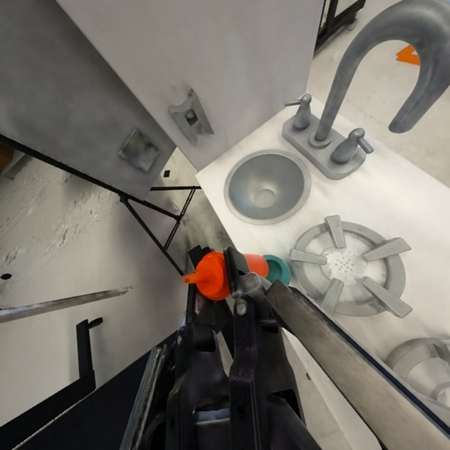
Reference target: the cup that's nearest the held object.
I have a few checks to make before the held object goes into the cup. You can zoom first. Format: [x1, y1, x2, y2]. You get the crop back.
[170, 190, 330, 350]
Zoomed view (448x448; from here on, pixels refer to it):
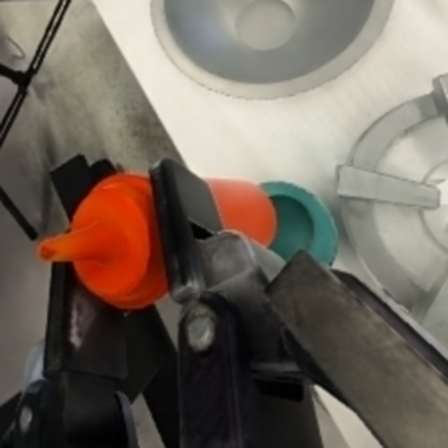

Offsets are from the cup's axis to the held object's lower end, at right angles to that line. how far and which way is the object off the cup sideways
17 mm left

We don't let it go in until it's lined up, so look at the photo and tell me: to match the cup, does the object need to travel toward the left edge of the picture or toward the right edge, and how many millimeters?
Toward the right edge, 17 mm

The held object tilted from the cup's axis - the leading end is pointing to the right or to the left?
Right

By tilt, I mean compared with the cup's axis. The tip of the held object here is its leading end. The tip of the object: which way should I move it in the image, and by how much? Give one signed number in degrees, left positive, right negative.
15.4°

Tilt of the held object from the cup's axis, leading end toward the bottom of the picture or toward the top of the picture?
Up

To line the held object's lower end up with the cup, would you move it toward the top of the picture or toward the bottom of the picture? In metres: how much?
0.007 m down

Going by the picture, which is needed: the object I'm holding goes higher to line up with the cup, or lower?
lower
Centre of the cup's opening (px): (279, 234)
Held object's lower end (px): (238, 217)
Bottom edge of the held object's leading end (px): (241, 257)
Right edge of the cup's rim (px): (335, 236)
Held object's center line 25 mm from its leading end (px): (215, 221)

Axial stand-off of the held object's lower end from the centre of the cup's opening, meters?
Hard to tell from nearly end-on: probably 0.004 to 0.024 m. A side view would settle it.
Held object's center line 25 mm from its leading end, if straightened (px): (231, 220)
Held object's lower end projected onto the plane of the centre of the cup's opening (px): (240, 216)
